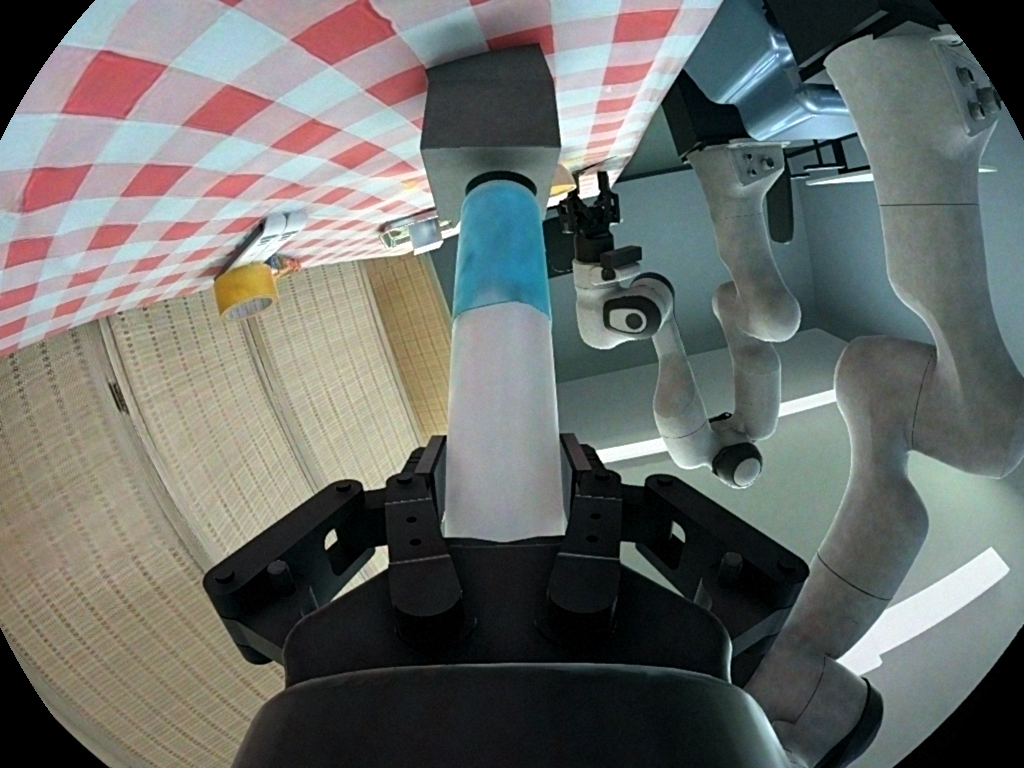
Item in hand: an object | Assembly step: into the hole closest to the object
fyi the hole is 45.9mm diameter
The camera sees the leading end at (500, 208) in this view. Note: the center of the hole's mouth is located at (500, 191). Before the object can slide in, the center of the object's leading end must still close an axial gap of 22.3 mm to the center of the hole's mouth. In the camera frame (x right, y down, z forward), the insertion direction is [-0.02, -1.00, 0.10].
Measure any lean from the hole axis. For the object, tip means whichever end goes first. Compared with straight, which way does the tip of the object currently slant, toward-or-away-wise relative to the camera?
Away from the camera
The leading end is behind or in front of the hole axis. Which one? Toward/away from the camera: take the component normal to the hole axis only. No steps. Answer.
In front
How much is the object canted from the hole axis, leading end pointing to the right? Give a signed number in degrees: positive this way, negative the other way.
0
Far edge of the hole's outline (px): (500, 209)
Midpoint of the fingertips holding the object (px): (503, 461)
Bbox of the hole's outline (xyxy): [465, 170, 537, 209]
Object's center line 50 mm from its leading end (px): (501, 271)
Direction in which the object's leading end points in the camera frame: [-0.02, -0.91, 0.42]
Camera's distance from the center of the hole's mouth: 25.8 cm
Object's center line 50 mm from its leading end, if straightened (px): (501, 287)
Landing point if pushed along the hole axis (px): (500, 177)
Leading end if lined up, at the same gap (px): (501, 221)
